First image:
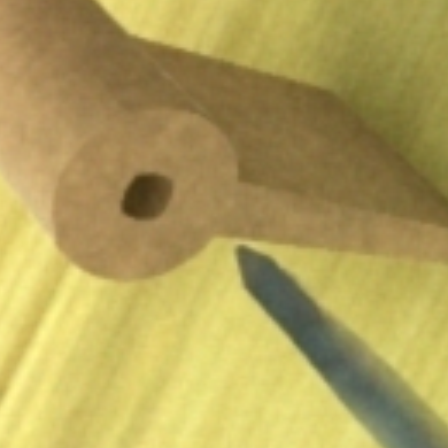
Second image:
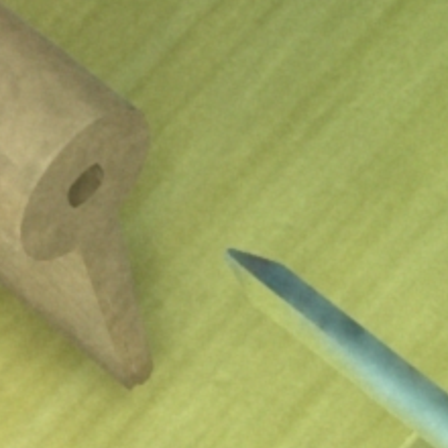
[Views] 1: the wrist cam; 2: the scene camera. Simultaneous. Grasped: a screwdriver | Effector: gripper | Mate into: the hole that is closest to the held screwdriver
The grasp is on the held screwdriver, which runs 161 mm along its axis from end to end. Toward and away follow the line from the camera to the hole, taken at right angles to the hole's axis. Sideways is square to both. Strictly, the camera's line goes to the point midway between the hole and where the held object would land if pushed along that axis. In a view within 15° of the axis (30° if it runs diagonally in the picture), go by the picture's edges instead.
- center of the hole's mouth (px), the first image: [147, 196]
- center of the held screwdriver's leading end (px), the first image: [241, 249]
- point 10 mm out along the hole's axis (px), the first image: [187, 242]
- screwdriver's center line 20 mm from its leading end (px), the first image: [338, 354]
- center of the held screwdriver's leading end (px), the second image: [227, 252]
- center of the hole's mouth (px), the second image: [85, 185]
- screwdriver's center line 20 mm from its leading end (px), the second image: [354, 352]
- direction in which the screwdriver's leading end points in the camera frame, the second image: [-0.71, -0.56, 0.42]
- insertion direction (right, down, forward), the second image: [-0.71, -0.56, 0.43]
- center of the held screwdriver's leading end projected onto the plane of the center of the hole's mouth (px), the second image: [111, 160]
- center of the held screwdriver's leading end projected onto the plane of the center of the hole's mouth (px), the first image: [161, 161]

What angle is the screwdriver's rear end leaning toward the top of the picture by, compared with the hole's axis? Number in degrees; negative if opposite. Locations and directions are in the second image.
0

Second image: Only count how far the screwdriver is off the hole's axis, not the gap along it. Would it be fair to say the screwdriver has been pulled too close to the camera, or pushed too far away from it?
pushed

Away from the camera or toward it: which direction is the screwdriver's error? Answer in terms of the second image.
Away from the camera.

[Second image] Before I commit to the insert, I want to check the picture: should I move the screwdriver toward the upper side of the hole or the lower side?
Move it toward the lower side in the picture.

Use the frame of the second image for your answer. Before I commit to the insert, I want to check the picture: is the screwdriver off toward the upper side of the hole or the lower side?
It's off toward the upper side in the picture.
